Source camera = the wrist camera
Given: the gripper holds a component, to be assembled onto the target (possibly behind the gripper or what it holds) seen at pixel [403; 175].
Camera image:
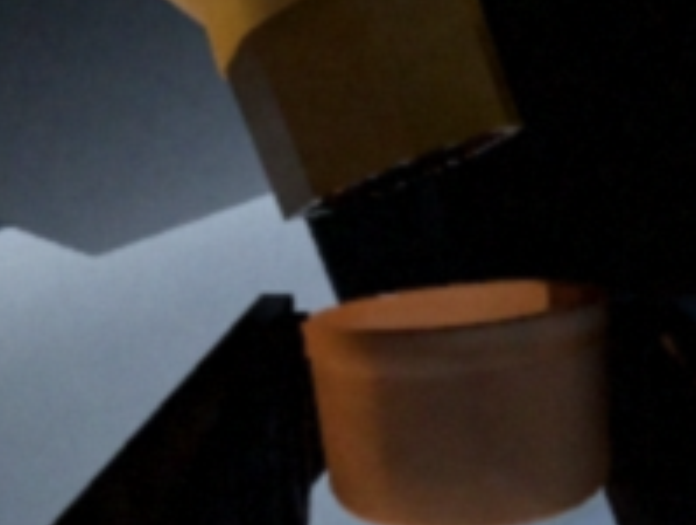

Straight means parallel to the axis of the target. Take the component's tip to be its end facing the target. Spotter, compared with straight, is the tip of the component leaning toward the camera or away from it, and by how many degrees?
Toward the camera, 1.9°
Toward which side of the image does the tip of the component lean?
Right
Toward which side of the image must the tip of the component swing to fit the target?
Left
